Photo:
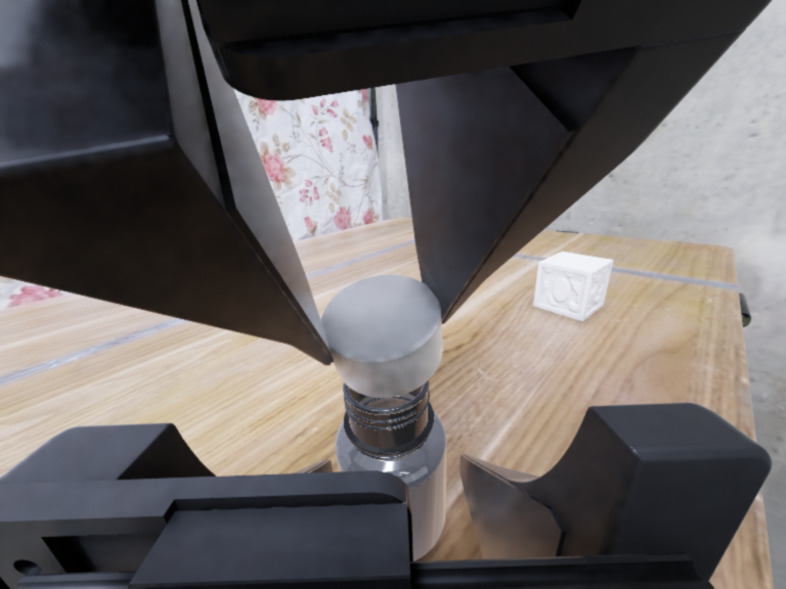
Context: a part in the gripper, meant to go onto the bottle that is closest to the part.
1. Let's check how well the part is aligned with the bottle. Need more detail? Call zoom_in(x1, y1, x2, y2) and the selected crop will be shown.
zoom_in(250, 230, 520, 500)
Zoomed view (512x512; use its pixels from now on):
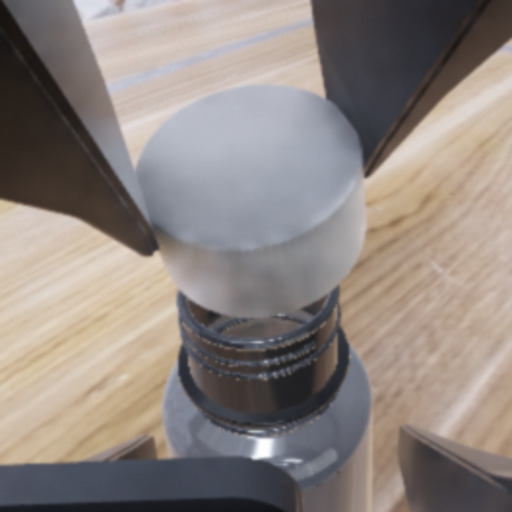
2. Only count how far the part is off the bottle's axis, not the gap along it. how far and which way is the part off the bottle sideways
1.8 mm right
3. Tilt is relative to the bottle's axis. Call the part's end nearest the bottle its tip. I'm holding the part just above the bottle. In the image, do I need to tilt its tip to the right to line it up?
No
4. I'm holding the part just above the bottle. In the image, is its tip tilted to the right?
Yes
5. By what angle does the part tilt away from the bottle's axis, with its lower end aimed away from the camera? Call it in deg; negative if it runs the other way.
18
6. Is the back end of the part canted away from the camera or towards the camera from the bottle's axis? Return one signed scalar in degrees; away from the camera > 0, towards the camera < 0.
-18
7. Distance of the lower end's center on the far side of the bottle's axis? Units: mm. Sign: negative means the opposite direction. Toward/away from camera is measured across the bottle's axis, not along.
-6.1
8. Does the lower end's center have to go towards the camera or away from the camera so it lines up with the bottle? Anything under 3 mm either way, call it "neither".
Away
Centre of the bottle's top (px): [257, 283]
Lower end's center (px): [262, 225]
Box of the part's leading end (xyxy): [162, 153, 365, 318]
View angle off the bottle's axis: 52 degrees
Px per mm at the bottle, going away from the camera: 3.2
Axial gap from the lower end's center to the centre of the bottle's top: 17.8 mm
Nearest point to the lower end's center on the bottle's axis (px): [251, 208]
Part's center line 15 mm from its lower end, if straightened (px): [256, 151]
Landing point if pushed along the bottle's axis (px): [268, 303]
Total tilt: 19 degrees
